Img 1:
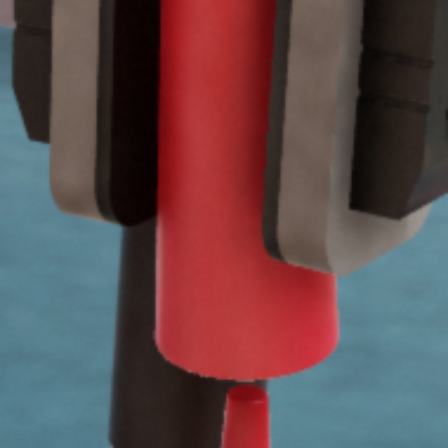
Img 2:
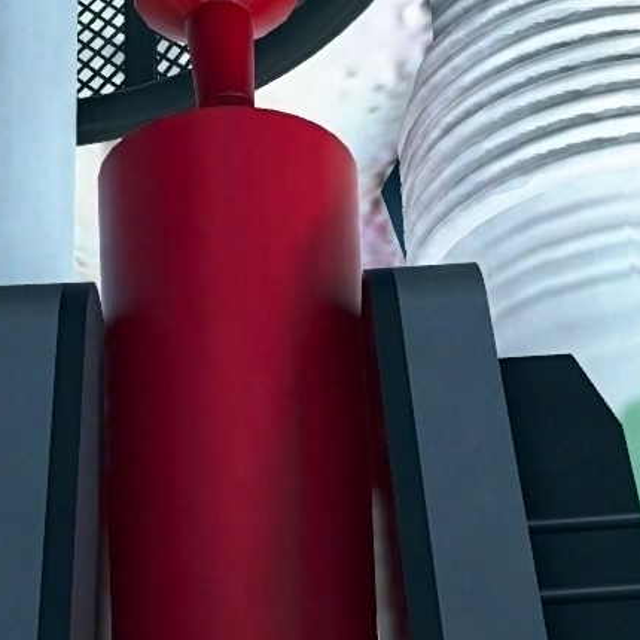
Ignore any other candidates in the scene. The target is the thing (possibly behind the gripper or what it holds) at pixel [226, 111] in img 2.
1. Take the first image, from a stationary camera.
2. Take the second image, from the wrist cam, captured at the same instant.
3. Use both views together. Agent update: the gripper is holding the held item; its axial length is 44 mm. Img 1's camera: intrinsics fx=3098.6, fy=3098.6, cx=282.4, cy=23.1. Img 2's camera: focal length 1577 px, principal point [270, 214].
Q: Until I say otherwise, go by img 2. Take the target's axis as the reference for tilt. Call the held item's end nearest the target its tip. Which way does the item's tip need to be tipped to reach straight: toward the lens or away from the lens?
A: Away from the lens, by 2.5°.
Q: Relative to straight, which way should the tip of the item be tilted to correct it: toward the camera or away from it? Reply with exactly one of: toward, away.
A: away
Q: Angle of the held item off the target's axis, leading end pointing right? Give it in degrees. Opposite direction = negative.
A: 0.0
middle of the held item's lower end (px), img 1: [247, 339]
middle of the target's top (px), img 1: [247, 392]
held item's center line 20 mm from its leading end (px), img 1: [244, 146]
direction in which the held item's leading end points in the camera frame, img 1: [0.01, 0.94, 0.35]
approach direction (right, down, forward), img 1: [-0.01, 0.95, 0.32]
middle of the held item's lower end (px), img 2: [228, 179]
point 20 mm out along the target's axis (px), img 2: [235, 364]
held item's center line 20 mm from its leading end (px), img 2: [238, 454]
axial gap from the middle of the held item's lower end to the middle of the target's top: 5.7 mm
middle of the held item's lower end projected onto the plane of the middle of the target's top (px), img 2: [225, 112]
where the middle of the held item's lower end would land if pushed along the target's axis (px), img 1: [246, 393]
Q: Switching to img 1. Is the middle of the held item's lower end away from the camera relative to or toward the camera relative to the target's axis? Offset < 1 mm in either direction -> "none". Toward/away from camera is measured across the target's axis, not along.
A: none
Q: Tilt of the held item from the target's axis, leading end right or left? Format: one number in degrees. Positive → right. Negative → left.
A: 1.3
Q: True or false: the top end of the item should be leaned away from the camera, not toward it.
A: True
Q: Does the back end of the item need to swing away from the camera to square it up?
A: Yes
